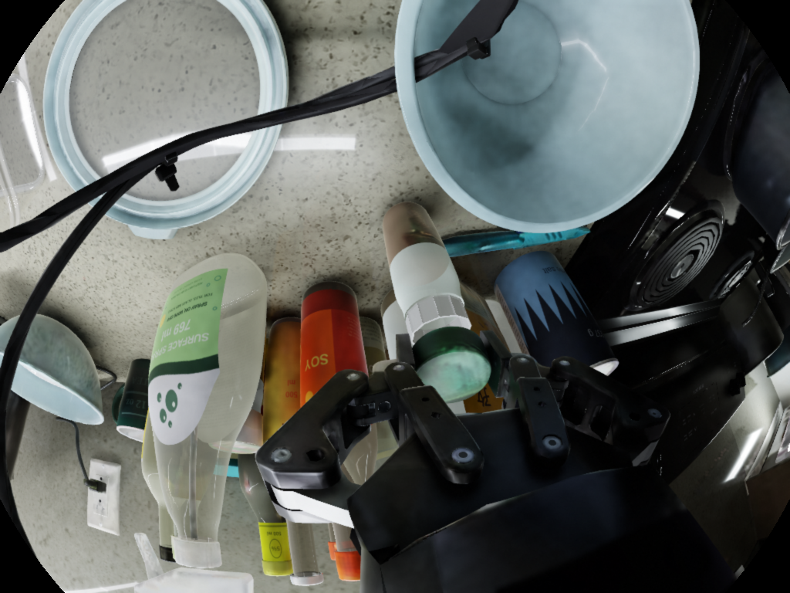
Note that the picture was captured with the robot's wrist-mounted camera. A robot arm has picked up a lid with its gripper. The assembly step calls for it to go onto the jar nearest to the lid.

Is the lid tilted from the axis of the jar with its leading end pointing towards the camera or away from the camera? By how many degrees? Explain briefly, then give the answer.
If it were straight, the lid would be seen about 65° from end-on
It's seen about 45° from end-on
Its back end leans 65 - 45 = 20° towards the camera, so its leading end points away from the camera
So: away, 20°
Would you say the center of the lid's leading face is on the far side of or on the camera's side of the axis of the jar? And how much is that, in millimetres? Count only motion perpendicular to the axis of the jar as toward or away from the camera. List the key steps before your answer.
Leading end at (447, 356), jar at (441, 333)
Gap along the axis ≈ 15.2 mm
Pushed straight on, it lands at (439, 332)
Its miss has a component of 1.7 px towards the camera
Scale that way ≈ 0.87 px/mm
Offset = 1.7 / 0.87 = 2.0 mm
So: camera's side, 2.0 mm
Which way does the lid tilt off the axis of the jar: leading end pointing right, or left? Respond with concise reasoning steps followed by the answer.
Leading end at (447, 356)
10 mm back along its center line: (450, 369)
If it were straight, that would be at (451, 372)
The difference has a component of 0.9 px left
At about 1.93 px/mm, that's 0.9 / 1.93 = 0.5 mm
Its back end leans asin(0.5 / 10) = 3° that way, so its leading end points right
So: right
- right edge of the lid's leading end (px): (484, 345)
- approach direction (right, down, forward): [-0.17, -0.76, 0.62]
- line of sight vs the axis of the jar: 61°
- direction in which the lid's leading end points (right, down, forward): [-0.03, -0.54, 0.84]
